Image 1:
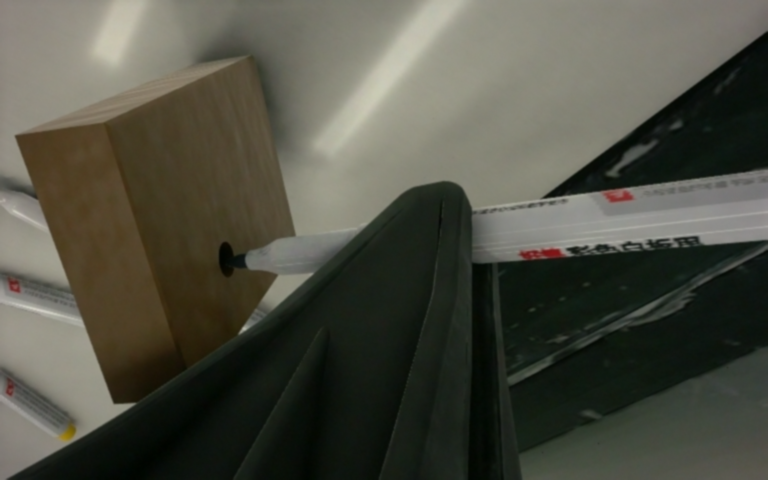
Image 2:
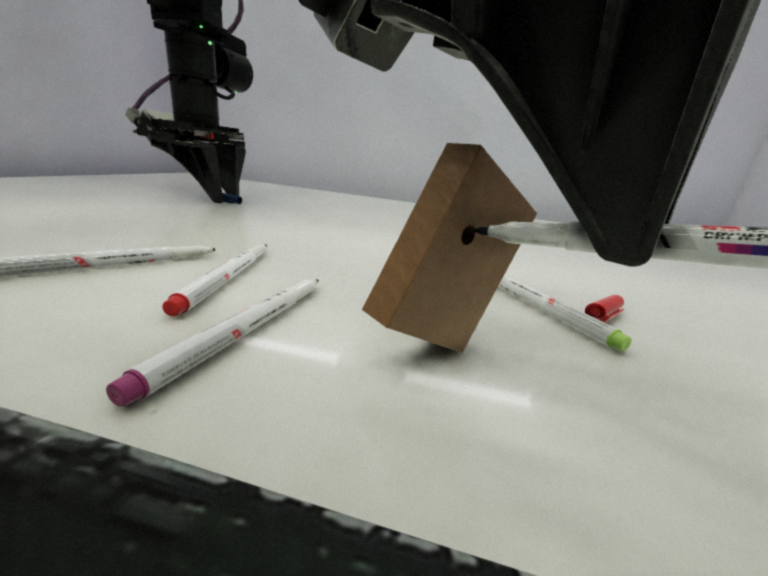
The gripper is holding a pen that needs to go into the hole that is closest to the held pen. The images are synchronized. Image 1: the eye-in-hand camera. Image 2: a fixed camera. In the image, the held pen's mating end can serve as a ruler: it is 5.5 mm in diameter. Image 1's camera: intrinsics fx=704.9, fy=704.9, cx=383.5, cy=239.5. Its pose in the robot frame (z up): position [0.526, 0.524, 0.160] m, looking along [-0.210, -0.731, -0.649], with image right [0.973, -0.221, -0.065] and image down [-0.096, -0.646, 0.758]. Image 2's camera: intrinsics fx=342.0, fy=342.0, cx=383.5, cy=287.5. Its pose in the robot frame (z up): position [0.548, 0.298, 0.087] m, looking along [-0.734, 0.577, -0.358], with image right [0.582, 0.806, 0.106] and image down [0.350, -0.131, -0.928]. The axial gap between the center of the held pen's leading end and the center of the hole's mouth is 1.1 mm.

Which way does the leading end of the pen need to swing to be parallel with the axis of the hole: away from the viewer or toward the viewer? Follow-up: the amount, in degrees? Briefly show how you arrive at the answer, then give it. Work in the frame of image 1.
If it were straight, the pen would be seen about 65° from end-on
It's seen about 51° from end-on
Its rear end leans 65 - 51 = 14° toward the viewer, so its leading end points away from the viewer
So: 14 degrees toward

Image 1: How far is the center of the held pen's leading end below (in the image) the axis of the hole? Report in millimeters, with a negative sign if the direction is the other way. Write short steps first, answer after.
Leading end at (226, 262), hole at (226, 259)
Gap along the axis ≈ 1.1 mm
Pushed straight in, it lands at (221, 263)
Its miss has a component of 3.3 px toward the bottom of the picture
Scale that way ≈ 4.39 px/mm
Offset = 3.3 / 4.39 = 0.8 mm
So: +0.8

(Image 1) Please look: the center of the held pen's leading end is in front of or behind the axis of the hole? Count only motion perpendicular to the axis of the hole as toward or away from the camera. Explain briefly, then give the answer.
Image 1: leading end at (226, 262), hole at (226, 259)
Image 2: leading end at (474, 230), hole at (468, 235)
Let g be the gap along the axis, d the offset away from image 1's camera, and s the offset downward in image 1
s ≈ 0.8 mm
In image 1 it looks -0.1 mm out along the axis: 0.91 g + 0.42 d = -0.1
In image 2 it looks -2.7 mm across the axis (down is positive): 0.81 d - 0.58 s = -2.7
Solving: g = 1.2 mm, d = -2.8 mm
So: In front
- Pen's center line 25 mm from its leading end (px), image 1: (320, 252)
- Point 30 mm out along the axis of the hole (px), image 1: (352, 247)
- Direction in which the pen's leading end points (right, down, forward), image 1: [-0.89, 0.10, 0.45]
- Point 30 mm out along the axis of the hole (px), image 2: (534, 255)
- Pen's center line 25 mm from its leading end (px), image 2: (536, 234)
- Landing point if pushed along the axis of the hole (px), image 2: (472, 229)
